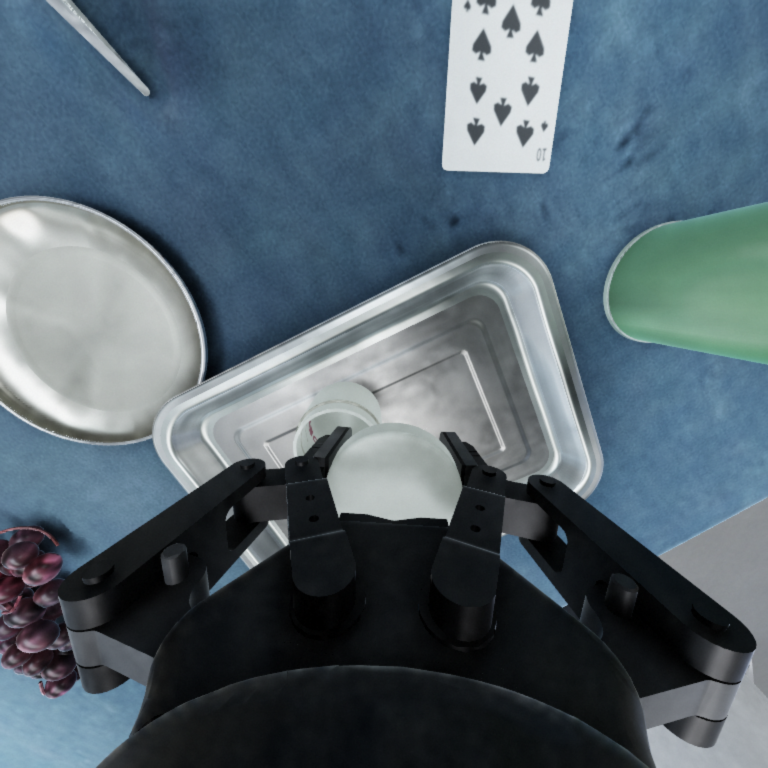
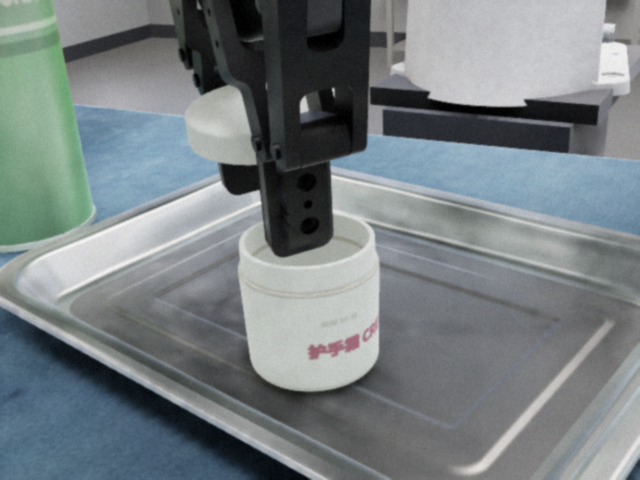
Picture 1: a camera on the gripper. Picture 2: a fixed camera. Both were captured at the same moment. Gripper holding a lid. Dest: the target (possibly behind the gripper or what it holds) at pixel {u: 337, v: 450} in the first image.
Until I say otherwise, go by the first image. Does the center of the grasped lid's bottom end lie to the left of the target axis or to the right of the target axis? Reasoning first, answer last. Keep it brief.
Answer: Leading end at (393, 482), target at (337, 450)
Gap along the axis ≈ 29.8 mm
Pushed straight on, it lands at (390, 446)
Its miss has a component of 51.9 px to the right
Scale that way ≈ 1.97 px/mm
Offset = 51.9 / 1.97 = 26.3 mm
Answer: Right
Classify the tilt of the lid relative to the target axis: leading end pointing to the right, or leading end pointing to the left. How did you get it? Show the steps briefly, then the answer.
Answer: Leading end at (393, 482)
10 mm back along its center line: (393, 496)
If it were straight, that would be at (395, 498)
The difference has a component of 2.2 px to the left
At about 2.6 px/mm, that's 2.2 / 2.6 = 0.8 mm
Its rear end leans asin(0.8 / 10) = 5° that way, so its leading end points to the right
Answer: Right
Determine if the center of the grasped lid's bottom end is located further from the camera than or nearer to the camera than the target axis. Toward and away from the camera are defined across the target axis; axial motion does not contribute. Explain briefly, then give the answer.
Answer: The first image: leading end at (393, 482), target at (337, 450)
The second image: leading end at (266, 131), target at (306, 237)
Let g be the gap along the axis, d the offset away from the first image's camera, and s the offset to the right in the first image
s ≈ 26.4 mm
In the first image it looks 8.4 mm out along the axis: 0.51 g + 0.85 d - 0.14 s = 8.4
In the second image it looks 37.2 mm out along the axis: 0.91 g + 0.13 d + 0.4 s = 37.2
Solving: g = 29.8 mm, d = -3.6 mm
Answer: Nearer
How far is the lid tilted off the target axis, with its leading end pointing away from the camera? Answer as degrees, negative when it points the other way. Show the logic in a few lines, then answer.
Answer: Leading end at (393, 482)
10 mm back along its center line: (393, 496)
If it were straight, that would be at (395, 498)
The difference has a component of 1.3 px nearer to the camera
At about 2.2 px/mm, that's 1.3 / 2.2 = 0.6 mm
Its rear end leans asin(0.6 / 10) = 3° that way, so its leading end points further from the camera
Answer: 3
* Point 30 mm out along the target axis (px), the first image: (329, 486)
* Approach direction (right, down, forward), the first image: [-0.03, -0.30, 0.95]
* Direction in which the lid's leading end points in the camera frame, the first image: [0.05, -0.23, 0.97]
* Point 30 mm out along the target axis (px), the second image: (300, 151)
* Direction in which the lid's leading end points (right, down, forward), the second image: [0.08, 0.85, 0.51]
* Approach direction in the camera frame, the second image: [0.06, 0.90, 0.42]
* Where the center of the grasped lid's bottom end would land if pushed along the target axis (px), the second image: (273, 211)
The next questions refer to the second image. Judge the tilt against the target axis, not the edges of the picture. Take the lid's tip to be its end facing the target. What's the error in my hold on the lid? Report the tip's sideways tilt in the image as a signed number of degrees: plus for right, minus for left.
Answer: 2°
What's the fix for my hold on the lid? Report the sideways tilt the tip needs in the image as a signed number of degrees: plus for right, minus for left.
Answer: -2°
